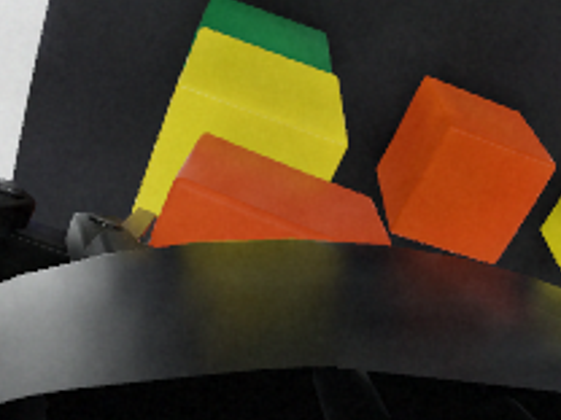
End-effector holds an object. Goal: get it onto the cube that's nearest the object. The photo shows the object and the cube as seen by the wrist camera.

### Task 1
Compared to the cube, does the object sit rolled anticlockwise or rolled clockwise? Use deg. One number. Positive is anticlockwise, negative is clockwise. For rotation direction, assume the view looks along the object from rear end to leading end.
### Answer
-1
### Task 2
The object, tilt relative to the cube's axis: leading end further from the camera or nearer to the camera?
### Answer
further
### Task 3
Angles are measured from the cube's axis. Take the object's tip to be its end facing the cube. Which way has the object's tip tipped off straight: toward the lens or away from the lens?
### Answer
Away from the lens, by 15°.
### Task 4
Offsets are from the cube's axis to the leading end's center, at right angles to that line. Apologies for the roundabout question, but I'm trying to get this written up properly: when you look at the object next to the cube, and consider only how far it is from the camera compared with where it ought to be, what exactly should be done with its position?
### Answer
Move it closer to the camera
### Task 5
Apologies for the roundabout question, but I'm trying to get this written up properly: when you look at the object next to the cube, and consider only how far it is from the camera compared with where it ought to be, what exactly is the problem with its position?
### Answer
It's too far from the camera
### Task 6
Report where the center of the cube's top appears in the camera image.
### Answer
(233, 187)
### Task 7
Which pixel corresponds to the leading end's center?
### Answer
(253, 244)
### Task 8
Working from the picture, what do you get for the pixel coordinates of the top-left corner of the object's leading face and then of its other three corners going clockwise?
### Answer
(203, 129), (373, 197), (300, 346), (139, 284)
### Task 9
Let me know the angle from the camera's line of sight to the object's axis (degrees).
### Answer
21°
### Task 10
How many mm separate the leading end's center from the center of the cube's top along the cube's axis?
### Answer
11.5 mm
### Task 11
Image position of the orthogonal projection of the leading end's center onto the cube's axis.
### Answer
(230, 209)
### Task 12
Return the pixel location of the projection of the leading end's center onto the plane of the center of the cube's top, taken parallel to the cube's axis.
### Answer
(255, 221)
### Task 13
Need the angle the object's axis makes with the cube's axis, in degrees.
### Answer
15°
